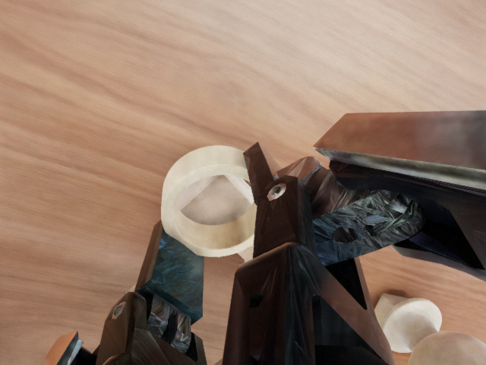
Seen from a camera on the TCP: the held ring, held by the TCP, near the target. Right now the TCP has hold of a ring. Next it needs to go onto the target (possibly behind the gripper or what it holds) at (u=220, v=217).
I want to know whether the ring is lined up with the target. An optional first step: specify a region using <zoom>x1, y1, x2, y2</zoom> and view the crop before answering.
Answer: <zoom>0, 0, 300, 300</zoom>
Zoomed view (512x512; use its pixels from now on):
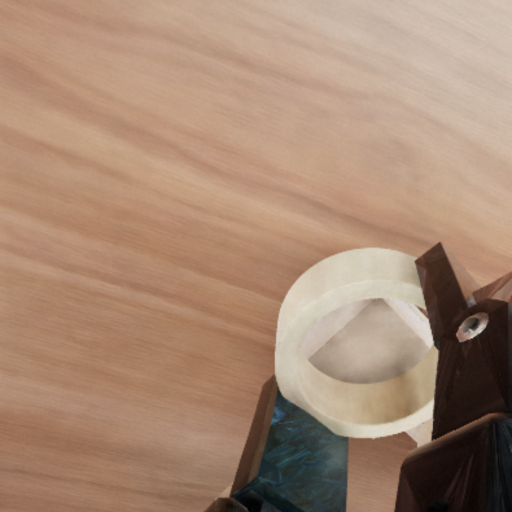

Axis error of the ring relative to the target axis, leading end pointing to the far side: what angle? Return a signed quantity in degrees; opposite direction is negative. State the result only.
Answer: -14

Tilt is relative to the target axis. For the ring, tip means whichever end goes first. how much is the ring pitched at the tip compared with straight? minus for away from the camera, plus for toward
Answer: +14°

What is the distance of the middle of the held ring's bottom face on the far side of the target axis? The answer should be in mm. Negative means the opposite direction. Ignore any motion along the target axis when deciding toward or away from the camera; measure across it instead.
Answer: -14.5

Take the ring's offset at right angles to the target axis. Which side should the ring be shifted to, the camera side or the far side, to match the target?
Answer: The far side, 14.5 mm.
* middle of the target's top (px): (375, 370)
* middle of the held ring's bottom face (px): (368, 326)
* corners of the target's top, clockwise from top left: (294, 370), (378, 293), (454, 370), (373, 441)
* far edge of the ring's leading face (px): (380, 393)
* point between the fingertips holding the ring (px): (378, 341)
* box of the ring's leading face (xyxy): [278, 246, 454, 394]
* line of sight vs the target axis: 24 degrees
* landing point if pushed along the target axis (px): (366, 316)
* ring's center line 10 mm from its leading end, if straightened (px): (371, 342)
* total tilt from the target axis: 14 degrees
